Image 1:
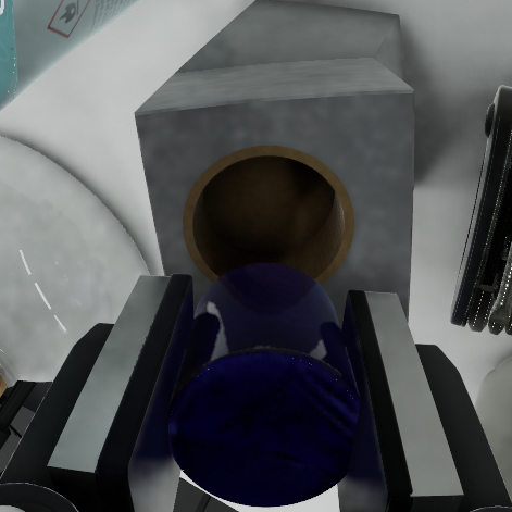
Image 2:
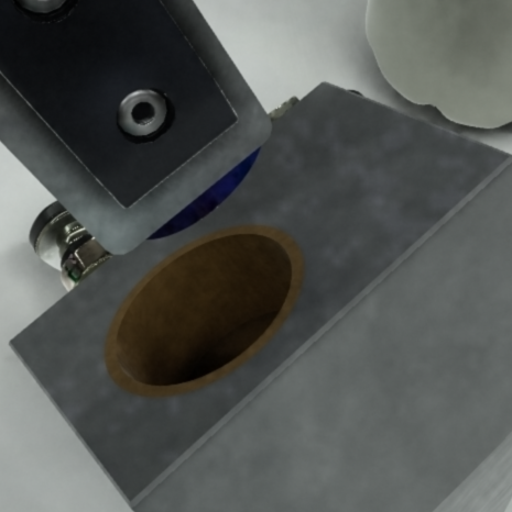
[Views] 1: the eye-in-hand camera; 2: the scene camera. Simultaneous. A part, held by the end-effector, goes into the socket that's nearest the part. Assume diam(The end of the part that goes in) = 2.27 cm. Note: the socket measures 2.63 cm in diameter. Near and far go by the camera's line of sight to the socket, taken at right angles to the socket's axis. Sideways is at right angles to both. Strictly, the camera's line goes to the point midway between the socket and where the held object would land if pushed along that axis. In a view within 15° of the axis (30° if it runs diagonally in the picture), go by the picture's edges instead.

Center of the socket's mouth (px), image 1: (268, 228)
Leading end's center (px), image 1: (265, 329)
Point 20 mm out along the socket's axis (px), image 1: (268, 288)
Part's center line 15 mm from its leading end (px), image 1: (265, 382)
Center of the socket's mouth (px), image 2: (202, 305)
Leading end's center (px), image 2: (190, 169)
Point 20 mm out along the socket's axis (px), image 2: (116, 196)
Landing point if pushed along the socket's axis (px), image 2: (257, 264)
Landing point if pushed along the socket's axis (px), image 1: (266, 273)

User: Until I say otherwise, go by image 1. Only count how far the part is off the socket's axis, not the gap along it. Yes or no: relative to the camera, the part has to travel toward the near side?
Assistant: Yes

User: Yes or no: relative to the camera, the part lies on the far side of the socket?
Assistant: Yes

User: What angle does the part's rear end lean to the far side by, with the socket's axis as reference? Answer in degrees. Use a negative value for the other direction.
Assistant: -8

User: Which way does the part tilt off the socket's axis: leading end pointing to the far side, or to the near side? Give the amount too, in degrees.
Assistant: 8° to the far side

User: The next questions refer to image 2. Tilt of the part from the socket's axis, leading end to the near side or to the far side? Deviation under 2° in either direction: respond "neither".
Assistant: neither
